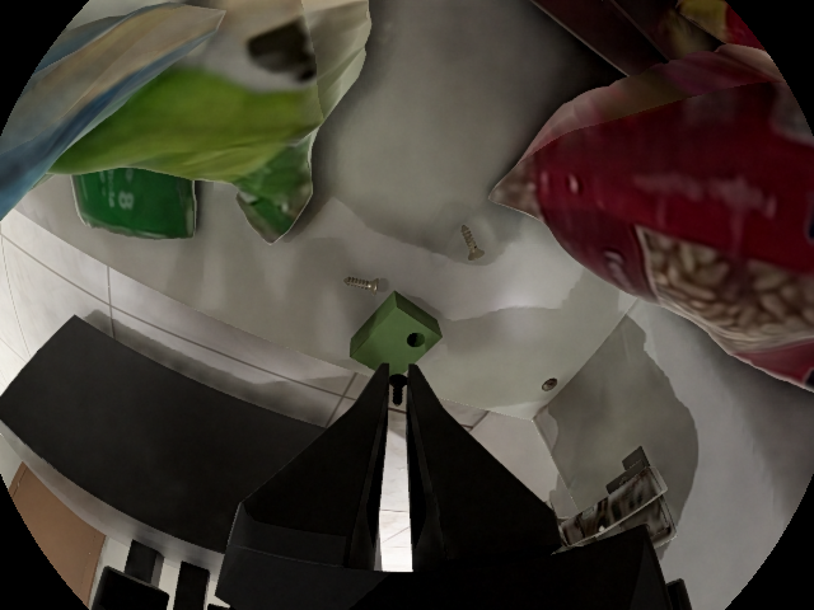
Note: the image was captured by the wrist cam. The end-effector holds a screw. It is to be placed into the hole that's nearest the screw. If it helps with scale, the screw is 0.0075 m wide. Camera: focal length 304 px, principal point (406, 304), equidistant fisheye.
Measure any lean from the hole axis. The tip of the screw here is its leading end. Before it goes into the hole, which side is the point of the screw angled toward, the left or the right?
It's angled toward the right.
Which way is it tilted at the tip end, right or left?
right
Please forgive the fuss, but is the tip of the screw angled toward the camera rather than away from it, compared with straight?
Yes
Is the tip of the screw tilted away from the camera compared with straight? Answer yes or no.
no
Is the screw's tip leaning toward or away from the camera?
It's leaning toward the camera.
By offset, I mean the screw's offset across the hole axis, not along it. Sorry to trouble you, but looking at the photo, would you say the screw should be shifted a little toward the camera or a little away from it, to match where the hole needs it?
away
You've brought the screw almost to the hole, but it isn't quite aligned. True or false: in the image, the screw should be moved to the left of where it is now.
False
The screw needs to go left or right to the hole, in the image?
Right
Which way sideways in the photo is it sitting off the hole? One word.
left
